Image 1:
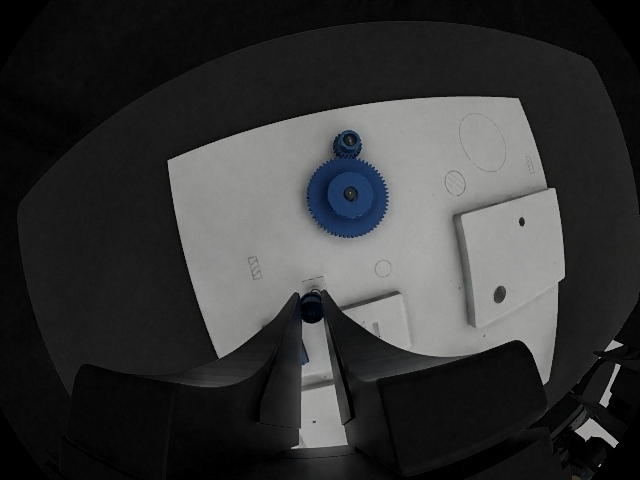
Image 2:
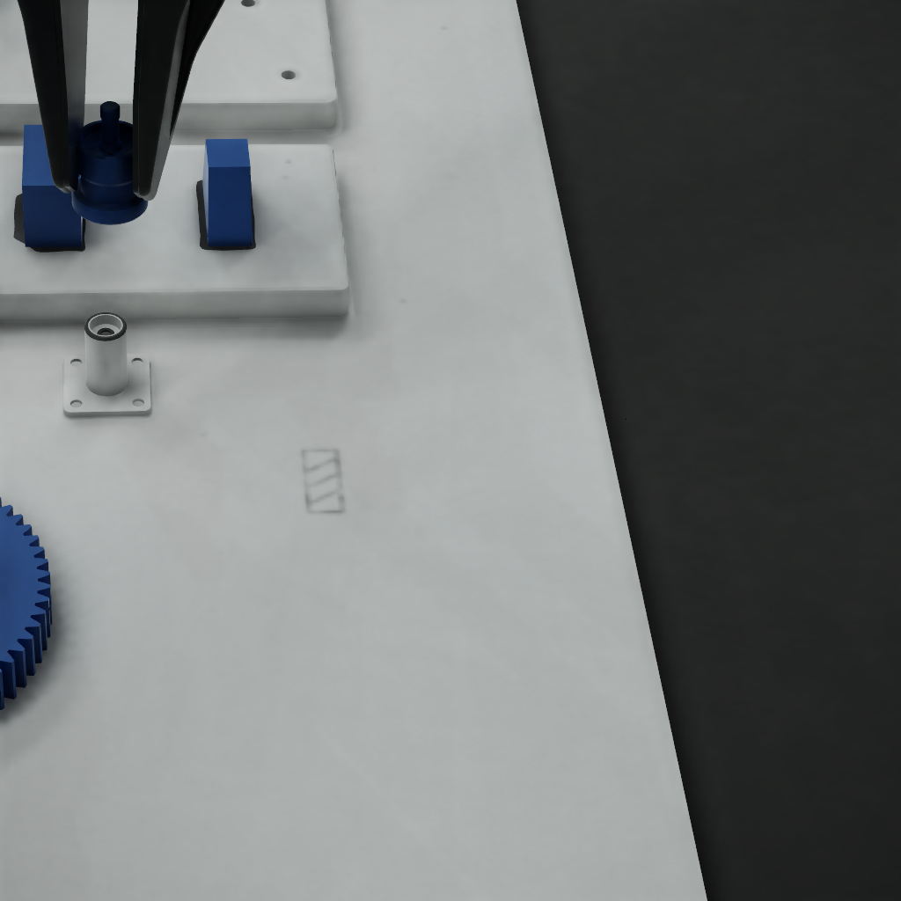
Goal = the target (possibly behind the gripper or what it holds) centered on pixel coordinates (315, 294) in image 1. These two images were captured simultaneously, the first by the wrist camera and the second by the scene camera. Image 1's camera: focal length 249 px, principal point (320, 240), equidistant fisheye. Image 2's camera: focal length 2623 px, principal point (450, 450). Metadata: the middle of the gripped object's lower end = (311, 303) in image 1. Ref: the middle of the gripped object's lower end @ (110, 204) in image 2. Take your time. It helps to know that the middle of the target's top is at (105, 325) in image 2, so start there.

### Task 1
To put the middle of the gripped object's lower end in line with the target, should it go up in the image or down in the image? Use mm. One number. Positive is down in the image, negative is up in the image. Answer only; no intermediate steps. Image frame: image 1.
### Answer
3
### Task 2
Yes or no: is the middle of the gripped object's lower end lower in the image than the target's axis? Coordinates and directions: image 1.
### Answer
no
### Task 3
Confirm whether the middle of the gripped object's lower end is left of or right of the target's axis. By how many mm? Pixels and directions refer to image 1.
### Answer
2 mm left
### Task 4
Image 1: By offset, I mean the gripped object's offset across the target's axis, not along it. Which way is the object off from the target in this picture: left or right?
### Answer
left
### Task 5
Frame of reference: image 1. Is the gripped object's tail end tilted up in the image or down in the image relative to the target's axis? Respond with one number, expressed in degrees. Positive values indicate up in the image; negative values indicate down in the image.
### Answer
-4
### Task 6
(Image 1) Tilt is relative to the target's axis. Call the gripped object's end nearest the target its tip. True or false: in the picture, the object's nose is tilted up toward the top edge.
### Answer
True
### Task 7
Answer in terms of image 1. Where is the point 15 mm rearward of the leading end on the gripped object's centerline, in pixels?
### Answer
(311, 312)
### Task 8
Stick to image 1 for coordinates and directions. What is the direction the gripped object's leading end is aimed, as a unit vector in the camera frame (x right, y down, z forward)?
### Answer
[-0.03, -0.09, 1.00]
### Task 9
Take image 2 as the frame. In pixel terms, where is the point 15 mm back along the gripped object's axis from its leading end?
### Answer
(109, 137)
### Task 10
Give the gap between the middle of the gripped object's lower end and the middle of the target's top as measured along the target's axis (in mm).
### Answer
34
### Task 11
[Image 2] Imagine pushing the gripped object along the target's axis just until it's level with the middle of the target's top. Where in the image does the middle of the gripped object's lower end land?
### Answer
(113, 338)
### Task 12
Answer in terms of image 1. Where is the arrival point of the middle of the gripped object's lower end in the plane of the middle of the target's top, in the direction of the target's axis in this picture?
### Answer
(312, 290)
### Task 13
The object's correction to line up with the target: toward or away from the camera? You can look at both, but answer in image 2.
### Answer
Away
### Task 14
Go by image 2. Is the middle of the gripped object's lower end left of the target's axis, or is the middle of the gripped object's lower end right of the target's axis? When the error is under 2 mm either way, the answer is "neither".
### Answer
neither
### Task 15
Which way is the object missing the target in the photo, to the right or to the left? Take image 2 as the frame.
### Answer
It's missing it to the right.
